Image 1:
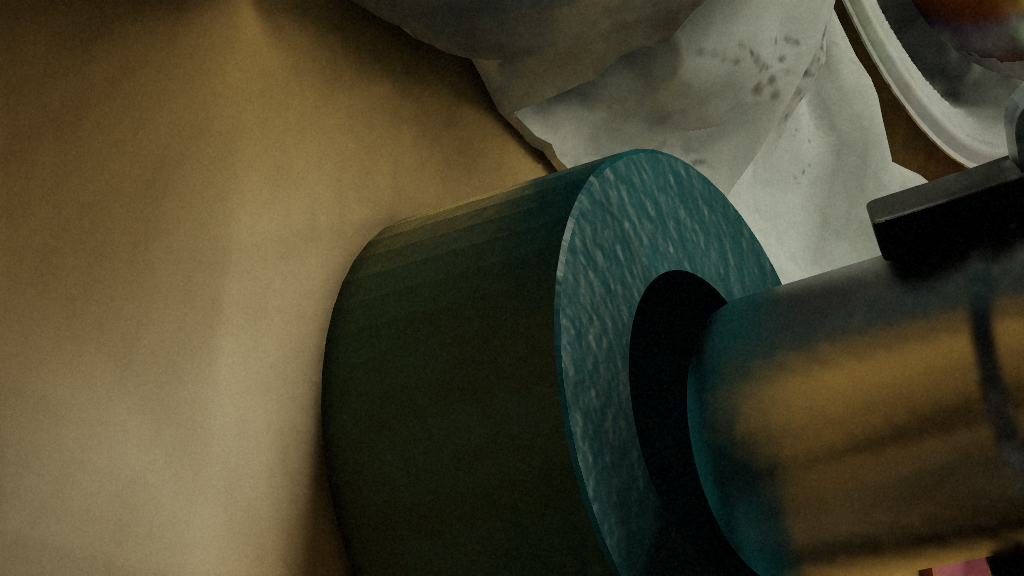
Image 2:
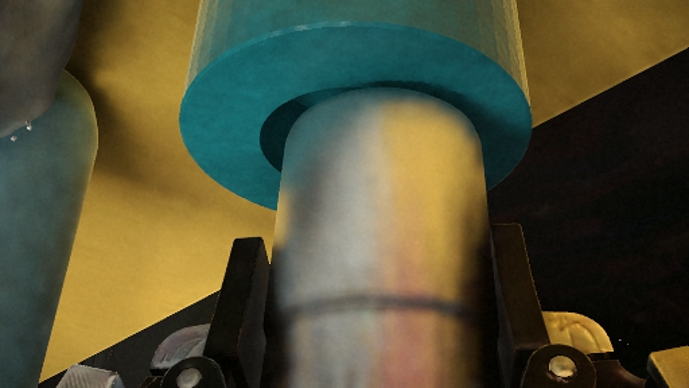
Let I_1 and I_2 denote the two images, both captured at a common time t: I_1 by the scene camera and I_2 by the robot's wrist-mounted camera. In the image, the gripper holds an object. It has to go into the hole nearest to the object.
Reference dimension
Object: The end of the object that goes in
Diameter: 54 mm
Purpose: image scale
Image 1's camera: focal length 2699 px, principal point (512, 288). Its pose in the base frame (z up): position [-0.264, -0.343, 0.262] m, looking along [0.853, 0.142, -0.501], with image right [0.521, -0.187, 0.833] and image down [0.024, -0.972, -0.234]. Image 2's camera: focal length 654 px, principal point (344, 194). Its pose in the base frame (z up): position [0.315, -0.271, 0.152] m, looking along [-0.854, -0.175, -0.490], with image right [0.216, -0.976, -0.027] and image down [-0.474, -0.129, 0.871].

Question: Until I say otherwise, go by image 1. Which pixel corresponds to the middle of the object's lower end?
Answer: (750, 449)
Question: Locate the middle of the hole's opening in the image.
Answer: (709, 420)
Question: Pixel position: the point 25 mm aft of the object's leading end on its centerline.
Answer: (876, 418)
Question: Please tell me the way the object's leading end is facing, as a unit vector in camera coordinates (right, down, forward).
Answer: [-0.83, 0.25, 0.49]
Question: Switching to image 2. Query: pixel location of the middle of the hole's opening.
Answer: (354, 146)
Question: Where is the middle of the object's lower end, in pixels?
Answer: (382, 139)
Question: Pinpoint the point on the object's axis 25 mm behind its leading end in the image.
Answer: (381, 219)
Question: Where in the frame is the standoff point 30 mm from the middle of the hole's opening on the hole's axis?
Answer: (352, 241)
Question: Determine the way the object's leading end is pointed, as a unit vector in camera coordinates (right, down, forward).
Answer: [0.04, -0.87, 0.50]
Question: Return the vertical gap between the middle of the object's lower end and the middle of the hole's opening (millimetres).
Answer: 2
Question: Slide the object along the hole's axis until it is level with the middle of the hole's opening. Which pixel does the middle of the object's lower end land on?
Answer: (382, 132)
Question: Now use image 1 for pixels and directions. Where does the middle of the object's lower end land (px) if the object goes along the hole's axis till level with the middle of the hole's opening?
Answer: (739, 452)
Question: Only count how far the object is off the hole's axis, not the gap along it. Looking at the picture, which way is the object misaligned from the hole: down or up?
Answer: Down
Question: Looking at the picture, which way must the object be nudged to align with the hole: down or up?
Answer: Up
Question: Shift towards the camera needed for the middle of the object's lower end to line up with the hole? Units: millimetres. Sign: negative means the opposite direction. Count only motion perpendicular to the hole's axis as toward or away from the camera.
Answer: 8
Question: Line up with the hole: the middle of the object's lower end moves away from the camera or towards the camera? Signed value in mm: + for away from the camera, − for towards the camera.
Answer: -8
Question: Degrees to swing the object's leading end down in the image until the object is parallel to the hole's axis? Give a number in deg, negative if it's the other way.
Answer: -0.7
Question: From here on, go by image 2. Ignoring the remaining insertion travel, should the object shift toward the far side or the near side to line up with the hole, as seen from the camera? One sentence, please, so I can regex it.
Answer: It should shift toward the far side.
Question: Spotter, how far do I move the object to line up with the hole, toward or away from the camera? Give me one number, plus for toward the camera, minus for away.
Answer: -7 mm
